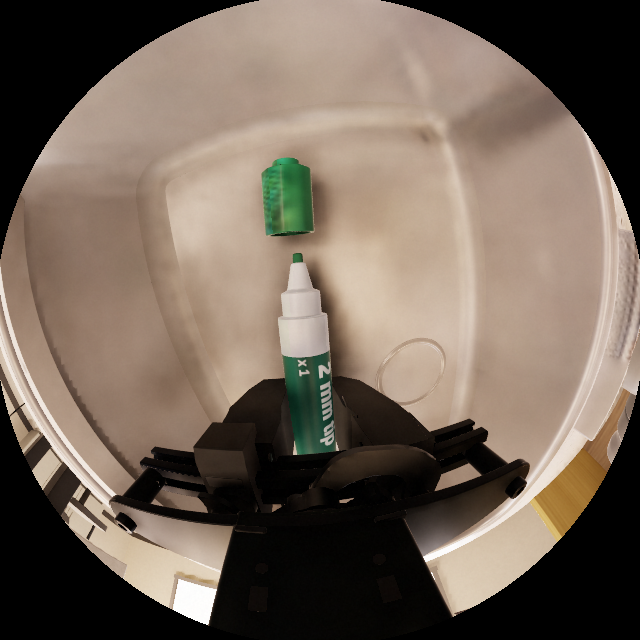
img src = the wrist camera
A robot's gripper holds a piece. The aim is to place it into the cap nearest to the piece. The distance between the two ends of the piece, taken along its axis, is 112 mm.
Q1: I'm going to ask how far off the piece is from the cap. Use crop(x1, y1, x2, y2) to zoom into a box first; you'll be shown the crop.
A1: crop(240, 190, 390, 340)
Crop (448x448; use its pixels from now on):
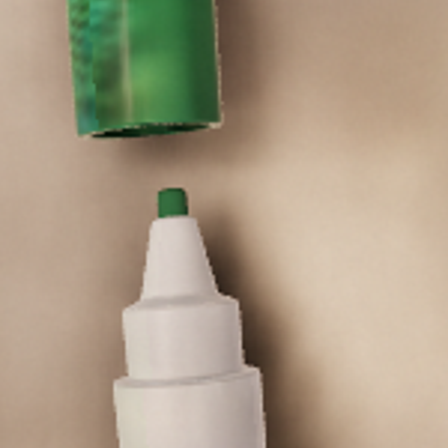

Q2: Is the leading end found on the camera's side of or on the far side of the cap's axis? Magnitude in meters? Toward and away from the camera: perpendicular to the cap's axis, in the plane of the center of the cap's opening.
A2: Unclear from this view: somewhere between 0.0140 m to the camera's side and 0.0040 m to the far side. I'd look again from closer, or from another side.

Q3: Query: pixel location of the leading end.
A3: (171, 189)

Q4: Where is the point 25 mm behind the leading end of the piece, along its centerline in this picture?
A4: (188, 400)

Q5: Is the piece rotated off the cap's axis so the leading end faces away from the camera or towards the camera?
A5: Away

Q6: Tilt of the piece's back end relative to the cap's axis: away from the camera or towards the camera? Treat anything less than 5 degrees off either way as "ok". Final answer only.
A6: Towards

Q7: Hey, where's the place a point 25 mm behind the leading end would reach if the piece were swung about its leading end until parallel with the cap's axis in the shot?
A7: (189, 392)

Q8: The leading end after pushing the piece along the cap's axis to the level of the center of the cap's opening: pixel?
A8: (166, 130)

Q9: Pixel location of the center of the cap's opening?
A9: (150, 131)

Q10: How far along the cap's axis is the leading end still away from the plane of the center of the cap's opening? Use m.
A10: 0.0071 m
